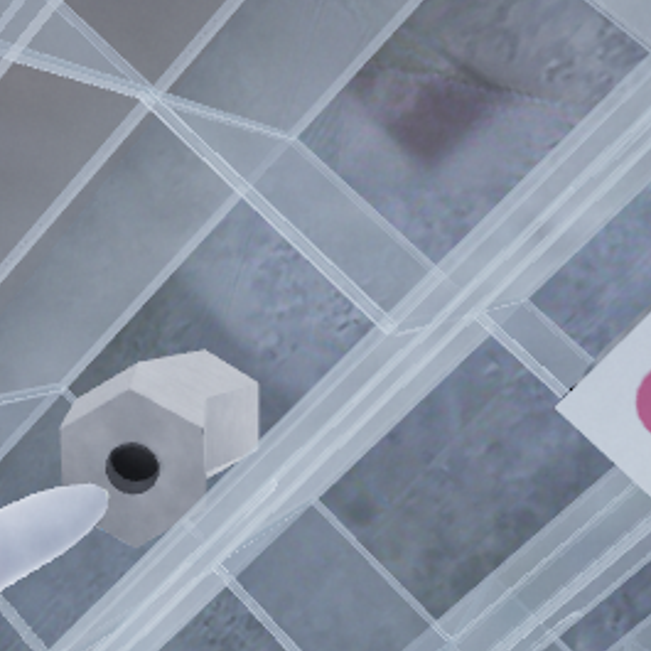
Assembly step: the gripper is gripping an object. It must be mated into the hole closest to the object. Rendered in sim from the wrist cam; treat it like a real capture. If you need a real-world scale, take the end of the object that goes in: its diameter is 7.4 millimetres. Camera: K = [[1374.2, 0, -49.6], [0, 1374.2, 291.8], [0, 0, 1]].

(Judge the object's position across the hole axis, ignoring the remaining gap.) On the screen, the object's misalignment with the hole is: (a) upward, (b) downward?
(b) downward
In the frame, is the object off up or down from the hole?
down
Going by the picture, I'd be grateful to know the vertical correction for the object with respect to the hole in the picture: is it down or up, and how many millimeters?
Up, 2.2 mm
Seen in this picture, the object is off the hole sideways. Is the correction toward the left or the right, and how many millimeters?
Toward the right, 4.7 mm
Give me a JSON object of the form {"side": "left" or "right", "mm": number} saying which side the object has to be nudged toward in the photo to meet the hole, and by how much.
{"side": "right", "mm": 4.7}
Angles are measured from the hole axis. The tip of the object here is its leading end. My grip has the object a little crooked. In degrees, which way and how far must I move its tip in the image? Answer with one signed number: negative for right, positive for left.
13°
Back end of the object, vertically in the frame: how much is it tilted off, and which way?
4°, up
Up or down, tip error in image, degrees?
Down 4°
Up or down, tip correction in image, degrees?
Up 4°
